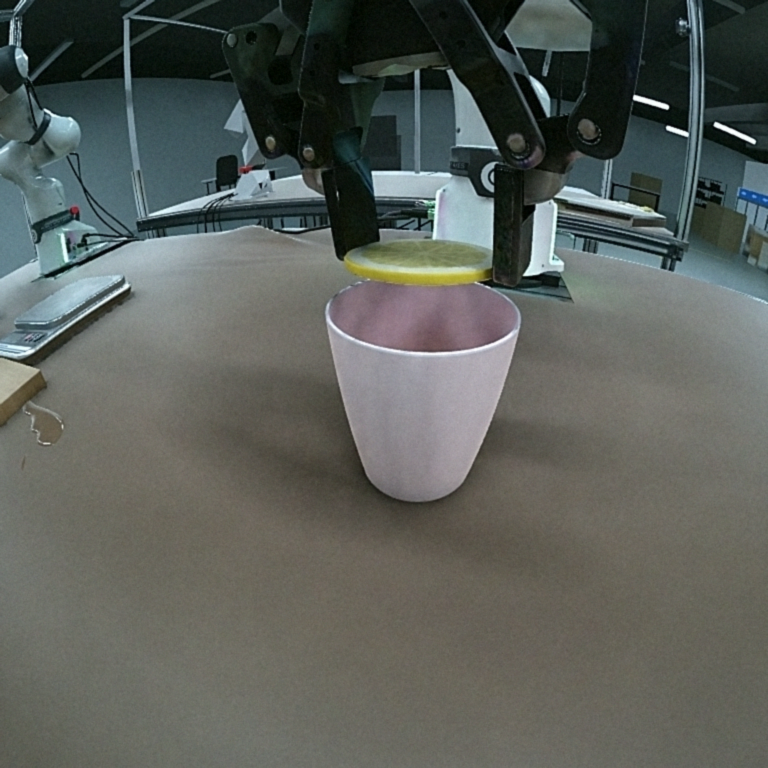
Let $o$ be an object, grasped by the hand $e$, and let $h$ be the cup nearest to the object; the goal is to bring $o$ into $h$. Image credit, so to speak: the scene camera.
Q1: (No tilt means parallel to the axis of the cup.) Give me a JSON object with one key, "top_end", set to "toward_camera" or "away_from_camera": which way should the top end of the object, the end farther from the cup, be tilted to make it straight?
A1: {"top_end": "toward_camera"}
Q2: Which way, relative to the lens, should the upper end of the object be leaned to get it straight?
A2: Toward the lens
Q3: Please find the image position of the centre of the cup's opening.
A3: [423, 304]
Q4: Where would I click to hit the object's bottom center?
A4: [424, 262]
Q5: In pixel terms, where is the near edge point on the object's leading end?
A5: [423, 286]
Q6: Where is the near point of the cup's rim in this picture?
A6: [421, 352]
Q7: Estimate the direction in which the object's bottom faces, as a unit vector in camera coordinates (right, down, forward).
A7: [0.03, 0.84, 0.54]
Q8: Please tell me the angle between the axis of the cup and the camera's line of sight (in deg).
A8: 67 deg
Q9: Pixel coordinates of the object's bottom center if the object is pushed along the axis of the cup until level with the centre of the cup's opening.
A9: [423, 303]
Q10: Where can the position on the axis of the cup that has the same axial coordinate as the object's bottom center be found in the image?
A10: [424, 263]
